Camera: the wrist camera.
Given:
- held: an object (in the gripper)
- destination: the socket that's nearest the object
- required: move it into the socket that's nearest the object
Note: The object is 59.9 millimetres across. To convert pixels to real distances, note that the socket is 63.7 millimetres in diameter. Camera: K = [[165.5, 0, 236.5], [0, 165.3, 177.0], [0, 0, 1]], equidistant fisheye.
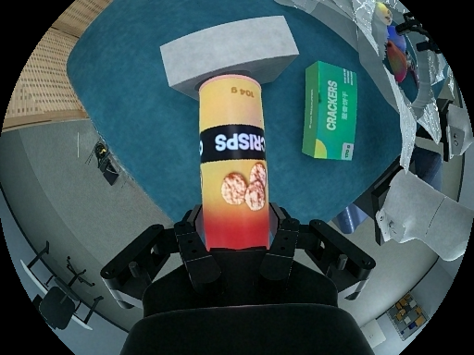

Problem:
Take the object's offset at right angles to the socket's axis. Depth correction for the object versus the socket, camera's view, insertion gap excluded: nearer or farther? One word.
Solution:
farther

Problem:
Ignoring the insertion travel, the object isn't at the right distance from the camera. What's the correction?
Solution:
Move it farther from the camera.

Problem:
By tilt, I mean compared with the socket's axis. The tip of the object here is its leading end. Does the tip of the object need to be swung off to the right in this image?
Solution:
No.

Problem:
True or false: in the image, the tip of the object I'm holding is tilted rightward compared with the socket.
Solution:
True

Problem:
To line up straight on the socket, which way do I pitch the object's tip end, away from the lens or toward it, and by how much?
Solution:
Toward the lens, 19.8°

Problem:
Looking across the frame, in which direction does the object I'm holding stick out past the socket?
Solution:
To the right.
